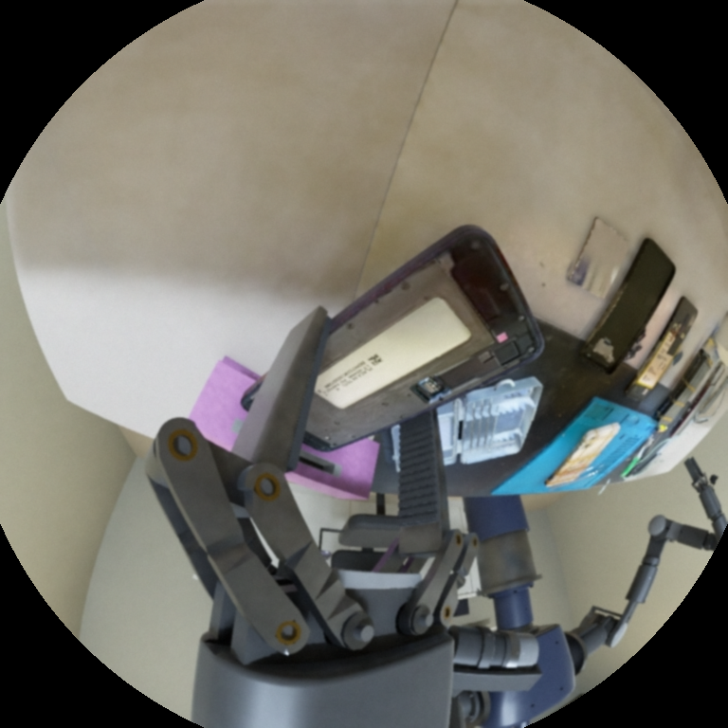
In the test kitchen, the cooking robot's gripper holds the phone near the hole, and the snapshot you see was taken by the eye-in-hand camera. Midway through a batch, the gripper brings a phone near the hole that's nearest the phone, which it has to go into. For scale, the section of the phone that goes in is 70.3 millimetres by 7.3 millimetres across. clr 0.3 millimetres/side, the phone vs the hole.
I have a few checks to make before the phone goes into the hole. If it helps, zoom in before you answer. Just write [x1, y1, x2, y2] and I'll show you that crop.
[210, 120, 660, 570]
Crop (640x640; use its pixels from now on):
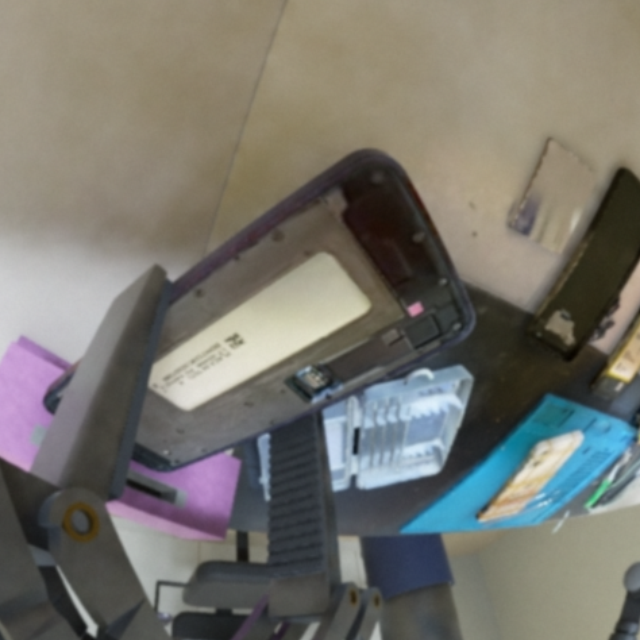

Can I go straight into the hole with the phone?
No. Tilt the phone's back end 3° down in the image and 14° closer to the camera, pivoting on its leading end. Shift the phone 15 mm down in the image and 2 mm farther from the camera. Then push it straight in.

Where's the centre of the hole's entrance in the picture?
(113, 471)

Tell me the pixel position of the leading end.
(104, 438)

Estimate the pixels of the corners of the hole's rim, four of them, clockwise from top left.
(47, 430), (178, 489), (174, 504), (41, 446)

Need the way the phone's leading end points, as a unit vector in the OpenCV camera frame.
[-0.74, 0.45, 0.51]

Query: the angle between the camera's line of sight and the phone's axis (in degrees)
38

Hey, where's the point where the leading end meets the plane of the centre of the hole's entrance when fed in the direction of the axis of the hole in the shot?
(98, 441)

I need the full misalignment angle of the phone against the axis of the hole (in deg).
15
